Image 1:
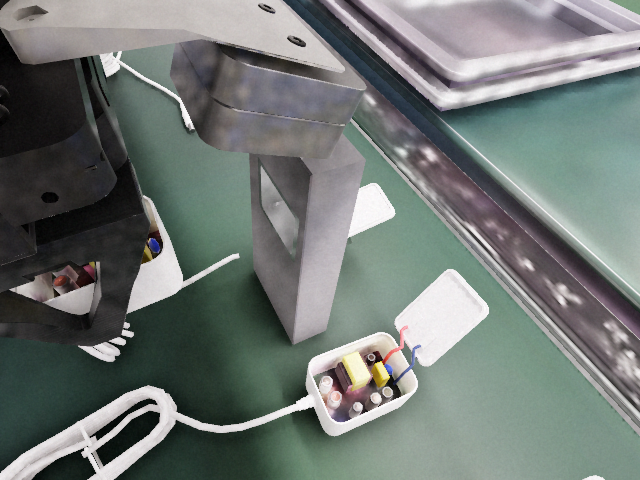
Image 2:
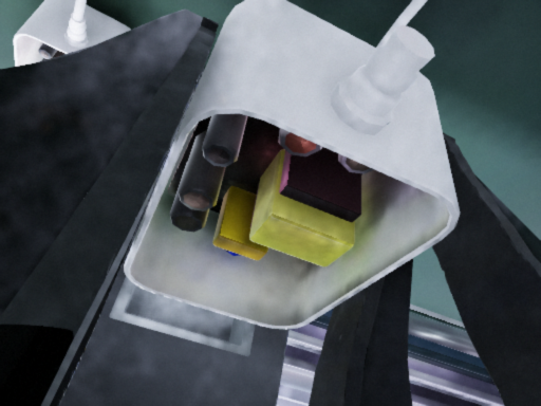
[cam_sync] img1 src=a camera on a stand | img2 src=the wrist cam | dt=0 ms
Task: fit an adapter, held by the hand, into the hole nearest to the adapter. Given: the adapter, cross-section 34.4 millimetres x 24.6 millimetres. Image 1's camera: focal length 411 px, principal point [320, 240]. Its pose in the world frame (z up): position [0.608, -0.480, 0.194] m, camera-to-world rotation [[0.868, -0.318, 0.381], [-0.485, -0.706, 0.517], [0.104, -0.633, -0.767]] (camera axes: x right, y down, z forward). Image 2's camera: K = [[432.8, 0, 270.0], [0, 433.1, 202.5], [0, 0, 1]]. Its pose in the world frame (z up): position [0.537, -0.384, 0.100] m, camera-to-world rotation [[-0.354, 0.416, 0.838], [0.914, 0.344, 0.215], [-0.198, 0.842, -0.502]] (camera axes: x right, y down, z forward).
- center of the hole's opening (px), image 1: [276, 211]
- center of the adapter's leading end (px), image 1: [169, 240]
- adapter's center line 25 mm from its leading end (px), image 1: [102, 265]
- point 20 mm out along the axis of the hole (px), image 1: [233, 224]
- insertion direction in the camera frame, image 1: [0.88, -0.30, 0.37]
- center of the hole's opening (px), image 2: [196, 288]
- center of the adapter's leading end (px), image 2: [221, 255]
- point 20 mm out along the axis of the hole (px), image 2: [213, 269]
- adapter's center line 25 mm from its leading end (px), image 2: [273, 188]
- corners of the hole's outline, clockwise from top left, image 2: [153, 231], [258, 267], [240, 345], [123, 312]
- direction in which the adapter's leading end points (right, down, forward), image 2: [-0.42, 0.51, 0.75]
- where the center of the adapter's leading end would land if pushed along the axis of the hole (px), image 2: [177, 304]
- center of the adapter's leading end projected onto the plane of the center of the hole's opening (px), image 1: [280, 207]
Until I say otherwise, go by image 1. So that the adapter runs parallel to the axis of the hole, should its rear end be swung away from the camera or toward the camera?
toward
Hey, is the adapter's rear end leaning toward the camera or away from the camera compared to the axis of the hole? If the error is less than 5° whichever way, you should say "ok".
away
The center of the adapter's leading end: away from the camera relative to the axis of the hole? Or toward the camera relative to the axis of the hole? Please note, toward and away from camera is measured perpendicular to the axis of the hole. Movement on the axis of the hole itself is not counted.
toward
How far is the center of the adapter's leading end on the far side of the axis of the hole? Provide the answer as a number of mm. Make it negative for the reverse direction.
-7.5
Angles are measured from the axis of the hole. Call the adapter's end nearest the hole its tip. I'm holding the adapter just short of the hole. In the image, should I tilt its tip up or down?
Down
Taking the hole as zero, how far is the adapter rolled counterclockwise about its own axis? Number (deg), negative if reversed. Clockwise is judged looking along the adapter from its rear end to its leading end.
0
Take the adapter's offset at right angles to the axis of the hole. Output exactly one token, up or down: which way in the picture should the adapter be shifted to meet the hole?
down
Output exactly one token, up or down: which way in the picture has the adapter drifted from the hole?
up
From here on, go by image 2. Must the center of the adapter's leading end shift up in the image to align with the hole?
yes
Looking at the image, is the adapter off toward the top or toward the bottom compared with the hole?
It's off toward the bottom of the image.
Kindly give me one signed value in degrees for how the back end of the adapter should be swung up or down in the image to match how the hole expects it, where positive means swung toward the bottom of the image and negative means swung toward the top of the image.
+7°
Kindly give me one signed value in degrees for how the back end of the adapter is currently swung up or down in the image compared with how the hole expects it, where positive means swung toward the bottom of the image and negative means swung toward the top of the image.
-7°
